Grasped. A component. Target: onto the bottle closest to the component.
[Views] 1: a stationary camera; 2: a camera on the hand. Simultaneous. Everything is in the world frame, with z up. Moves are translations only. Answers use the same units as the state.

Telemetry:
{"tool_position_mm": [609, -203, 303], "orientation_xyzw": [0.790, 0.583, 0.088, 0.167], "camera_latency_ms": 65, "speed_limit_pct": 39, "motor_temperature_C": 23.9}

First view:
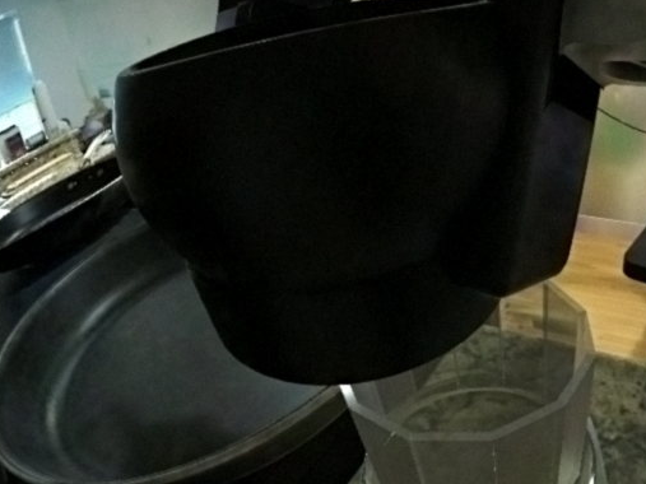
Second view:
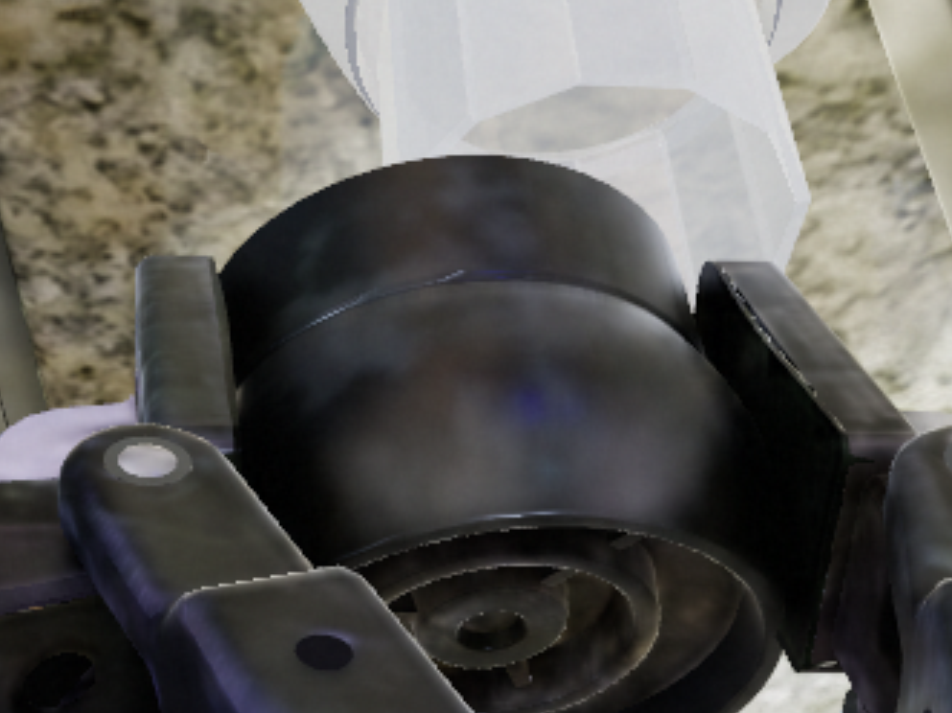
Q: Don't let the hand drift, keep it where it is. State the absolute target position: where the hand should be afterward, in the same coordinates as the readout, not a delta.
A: [609, -203, 303]
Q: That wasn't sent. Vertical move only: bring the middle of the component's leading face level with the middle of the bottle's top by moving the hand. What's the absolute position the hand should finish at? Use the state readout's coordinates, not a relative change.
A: [609, -203, 293]
